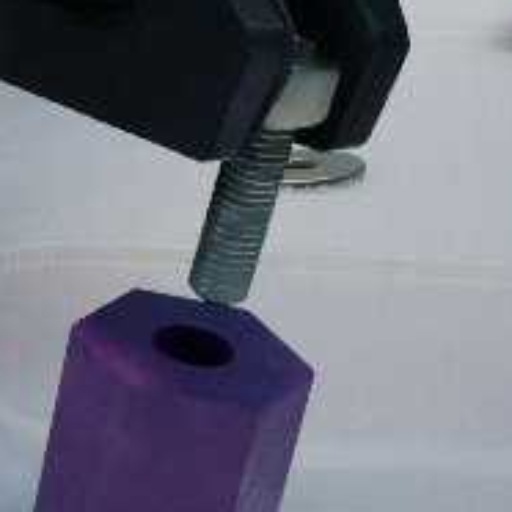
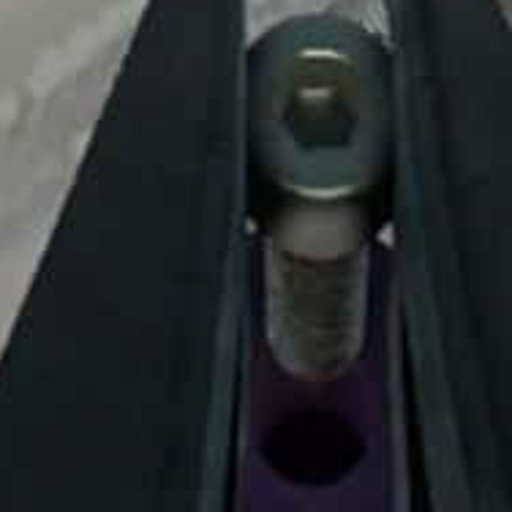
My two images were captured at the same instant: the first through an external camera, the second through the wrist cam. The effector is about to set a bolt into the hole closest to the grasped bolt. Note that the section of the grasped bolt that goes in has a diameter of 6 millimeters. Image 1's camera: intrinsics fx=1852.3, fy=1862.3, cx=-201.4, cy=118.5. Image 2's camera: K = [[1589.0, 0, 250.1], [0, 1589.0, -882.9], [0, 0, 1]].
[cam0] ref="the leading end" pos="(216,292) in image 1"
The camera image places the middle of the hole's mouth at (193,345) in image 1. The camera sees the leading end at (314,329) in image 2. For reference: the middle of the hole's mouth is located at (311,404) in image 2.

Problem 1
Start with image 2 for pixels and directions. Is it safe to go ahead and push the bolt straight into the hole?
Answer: No. Swing the bolt's rear end 5° closer to the camera, pivoting on its leading end. Shift the bolt 2 mm closer to the camera. Then guide it straight in.
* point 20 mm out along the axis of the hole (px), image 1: (235,164)
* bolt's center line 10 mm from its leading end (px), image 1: (241,205)
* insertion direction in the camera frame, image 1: [-0.12, 0.91, 0.39]
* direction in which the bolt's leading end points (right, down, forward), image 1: [-0.14, 0.88, 0.46]
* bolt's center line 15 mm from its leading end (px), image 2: (317,211)
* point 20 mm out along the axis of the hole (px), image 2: (308,289)
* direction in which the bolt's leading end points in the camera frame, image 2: [0.01, 0.85, 0.52]
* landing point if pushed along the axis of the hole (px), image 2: (315,367)
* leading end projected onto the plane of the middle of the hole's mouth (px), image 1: (201,355)
